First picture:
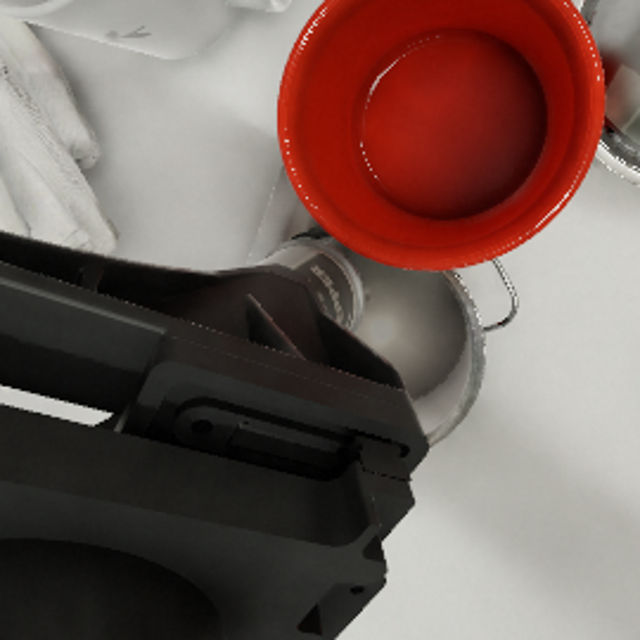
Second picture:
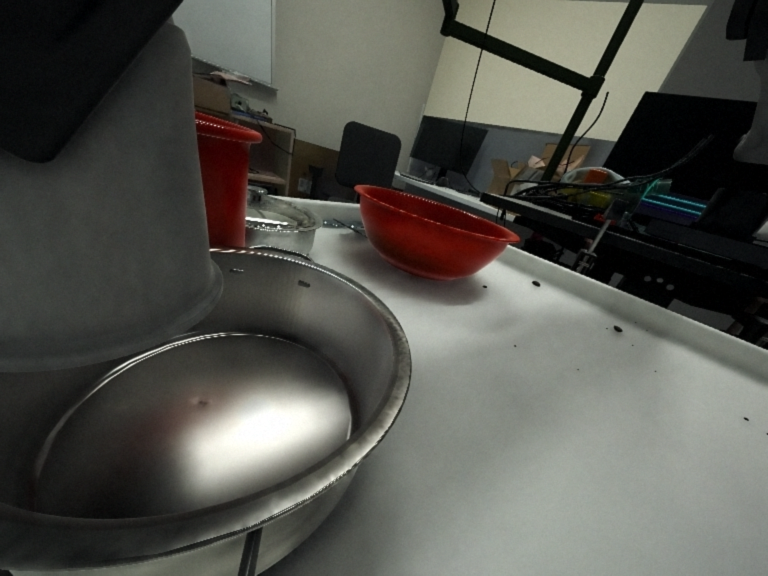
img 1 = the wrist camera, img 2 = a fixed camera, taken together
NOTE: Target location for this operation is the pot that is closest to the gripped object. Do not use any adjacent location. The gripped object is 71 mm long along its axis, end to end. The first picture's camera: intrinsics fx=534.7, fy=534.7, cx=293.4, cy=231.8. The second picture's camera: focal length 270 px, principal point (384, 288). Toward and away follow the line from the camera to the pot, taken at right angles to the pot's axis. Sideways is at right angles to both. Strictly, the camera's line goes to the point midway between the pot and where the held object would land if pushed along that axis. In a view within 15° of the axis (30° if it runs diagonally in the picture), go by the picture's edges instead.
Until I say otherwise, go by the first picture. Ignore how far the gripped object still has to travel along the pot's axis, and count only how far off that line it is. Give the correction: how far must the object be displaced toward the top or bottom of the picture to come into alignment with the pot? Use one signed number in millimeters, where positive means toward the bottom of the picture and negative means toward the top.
+20 mm
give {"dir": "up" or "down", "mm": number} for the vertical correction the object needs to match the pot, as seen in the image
{"dir": "down", "mm": 20}
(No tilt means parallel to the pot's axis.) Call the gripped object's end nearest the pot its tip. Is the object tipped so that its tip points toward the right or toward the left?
Its tip points toward the right.
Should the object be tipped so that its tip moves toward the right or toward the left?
Its tip should move toward the left.
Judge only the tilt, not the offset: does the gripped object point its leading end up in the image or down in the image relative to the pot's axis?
Up
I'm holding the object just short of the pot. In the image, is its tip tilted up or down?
Up
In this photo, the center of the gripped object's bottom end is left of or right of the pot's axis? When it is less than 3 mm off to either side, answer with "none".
Left
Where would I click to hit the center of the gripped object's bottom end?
(309, 294)
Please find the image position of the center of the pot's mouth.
(354, 344)
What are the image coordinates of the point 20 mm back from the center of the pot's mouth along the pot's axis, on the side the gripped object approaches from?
(341, 362)
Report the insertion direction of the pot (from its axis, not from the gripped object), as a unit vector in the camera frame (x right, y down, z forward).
[0.34, -0.14, 0.93]
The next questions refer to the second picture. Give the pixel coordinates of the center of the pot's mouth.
(236, 315)
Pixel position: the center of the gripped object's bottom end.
(102, 290)
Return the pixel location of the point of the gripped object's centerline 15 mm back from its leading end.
(83, 228)
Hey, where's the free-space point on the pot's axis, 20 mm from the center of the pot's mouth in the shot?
(239, 245)
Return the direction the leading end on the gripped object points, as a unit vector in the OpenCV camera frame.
[-0.27, 0.82, 0.50]
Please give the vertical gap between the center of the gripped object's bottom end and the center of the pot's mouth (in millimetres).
5
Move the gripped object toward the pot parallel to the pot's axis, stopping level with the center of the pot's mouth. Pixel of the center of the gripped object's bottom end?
(106, 309)
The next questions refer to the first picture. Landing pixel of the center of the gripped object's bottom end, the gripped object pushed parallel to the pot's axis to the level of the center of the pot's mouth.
(313, 291)
